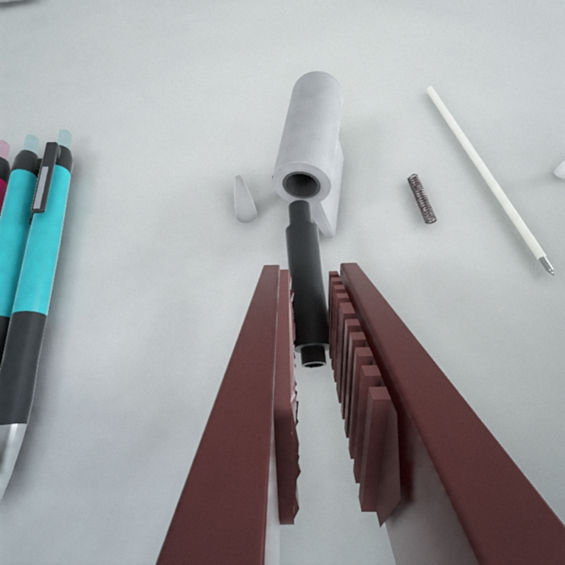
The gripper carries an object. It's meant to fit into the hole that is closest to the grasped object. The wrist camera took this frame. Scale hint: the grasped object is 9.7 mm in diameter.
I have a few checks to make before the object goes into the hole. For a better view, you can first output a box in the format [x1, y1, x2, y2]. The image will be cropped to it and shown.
[200, 150, 370, 320]
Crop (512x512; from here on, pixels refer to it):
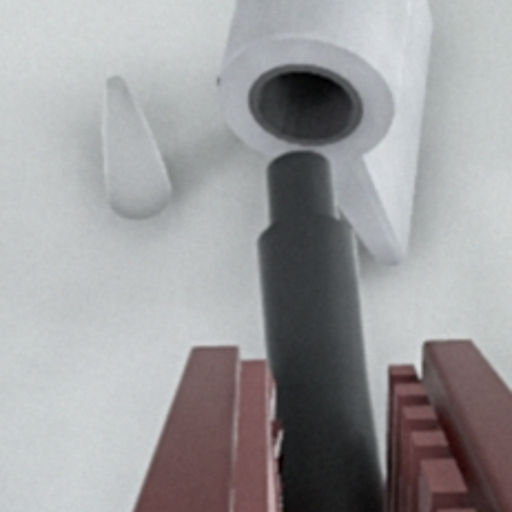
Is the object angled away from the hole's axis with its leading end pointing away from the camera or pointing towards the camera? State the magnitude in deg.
3° away
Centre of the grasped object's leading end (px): [298, 173]
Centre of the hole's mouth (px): [305, 107]
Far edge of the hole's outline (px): [299, 139]
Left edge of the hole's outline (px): [256, 98]
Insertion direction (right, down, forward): [0.16, -0.90, 0.42]
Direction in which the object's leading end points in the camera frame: [-0.05, -0.89, 0.46]
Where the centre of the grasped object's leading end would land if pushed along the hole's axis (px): [309, 110]
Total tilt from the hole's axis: 12°
